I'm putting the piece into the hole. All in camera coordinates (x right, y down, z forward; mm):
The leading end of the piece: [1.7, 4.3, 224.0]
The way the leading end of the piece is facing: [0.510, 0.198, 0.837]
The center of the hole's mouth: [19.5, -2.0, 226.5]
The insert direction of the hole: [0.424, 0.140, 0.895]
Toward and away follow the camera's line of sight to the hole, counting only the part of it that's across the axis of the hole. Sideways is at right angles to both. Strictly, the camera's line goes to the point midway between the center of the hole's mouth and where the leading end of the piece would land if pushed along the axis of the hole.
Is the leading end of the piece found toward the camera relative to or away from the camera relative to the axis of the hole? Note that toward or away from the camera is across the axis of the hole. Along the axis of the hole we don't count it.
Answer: away
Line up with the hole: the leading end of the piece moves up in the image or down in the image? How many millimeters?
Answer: 12 mm up
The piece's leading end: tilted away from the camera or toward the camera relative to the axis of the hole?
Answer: toward
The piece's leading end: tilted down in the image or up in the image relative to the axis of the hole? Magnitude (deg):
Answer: 1.5 deg down
